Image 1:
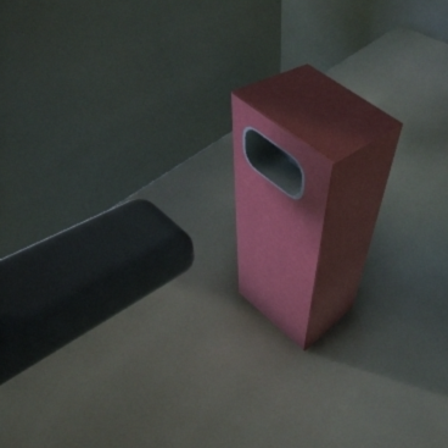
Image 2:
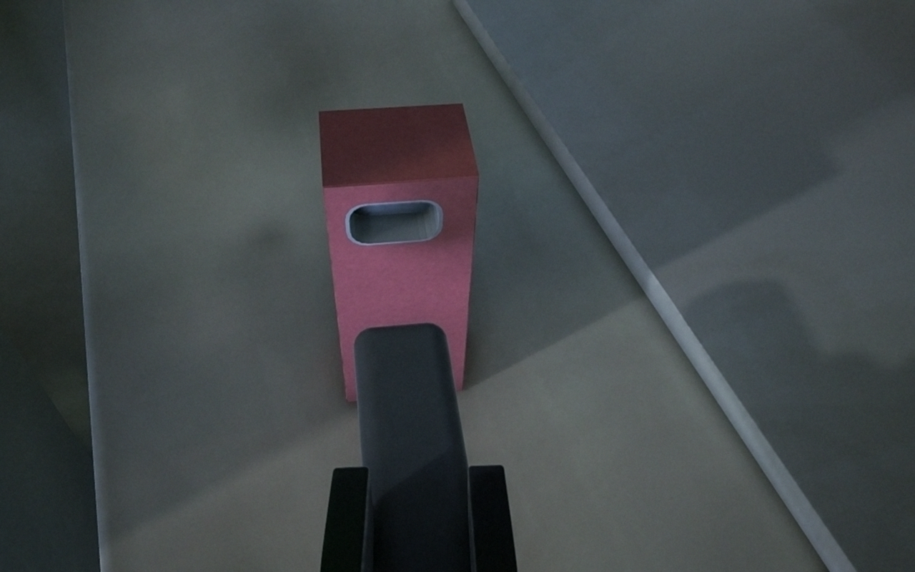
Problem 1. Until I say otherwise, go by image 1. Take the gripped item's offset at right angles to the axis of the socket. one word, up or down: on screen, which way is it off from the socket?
down

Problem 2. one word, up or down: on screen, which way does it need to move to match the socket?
up

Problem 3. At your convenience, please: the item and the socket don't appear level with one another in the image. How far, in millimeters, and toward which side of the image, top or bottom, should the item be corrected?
Toward the top, 3 mm

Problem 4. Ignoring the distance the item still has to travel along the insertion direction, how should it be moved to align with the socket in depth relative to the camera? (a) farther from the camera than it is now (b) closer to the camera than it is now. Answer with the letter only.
b
